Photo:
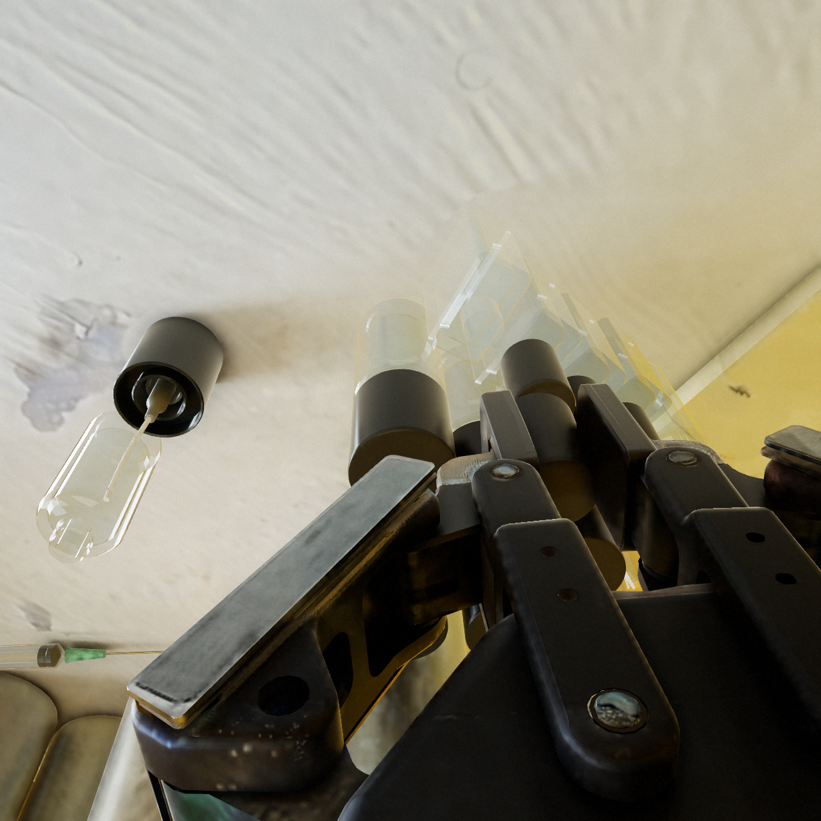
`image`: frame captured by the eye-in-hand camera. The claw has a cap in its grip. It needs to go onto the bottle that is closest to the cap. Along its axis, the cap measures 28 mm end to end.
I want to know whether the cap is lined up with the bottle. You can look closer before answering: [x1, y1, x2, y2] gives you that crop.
[360, 240, 650, 530]
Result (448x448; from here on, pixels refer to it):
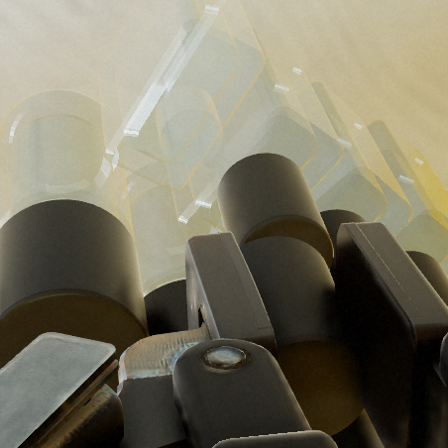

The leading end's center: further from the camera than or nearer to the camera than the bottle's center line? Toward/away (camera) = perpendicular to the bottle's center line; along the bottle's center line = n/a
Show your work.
Leading end at (270, 286), bottle at (191, 138)
Gap along the axis ≈ 49.1 mm
Pushed straight on, it lands at (227, 150)
Its miss has a component of 22.6 px further from the camera
Scale that way ≈ 4.49 px/mm
Offset = 22.6 / 4.49 = 5.0 mm
Answer: further
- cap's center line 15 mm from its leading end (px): (288, 341)
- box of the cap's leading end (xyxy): [211, 236, 329, 334]
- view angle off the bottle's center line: 27°
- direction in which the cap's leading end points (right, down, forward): [-0.04, -0.54, 0.84]
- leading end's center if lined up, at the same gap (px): (226, 272)
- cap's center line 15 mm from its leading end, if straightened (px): (287, 341)
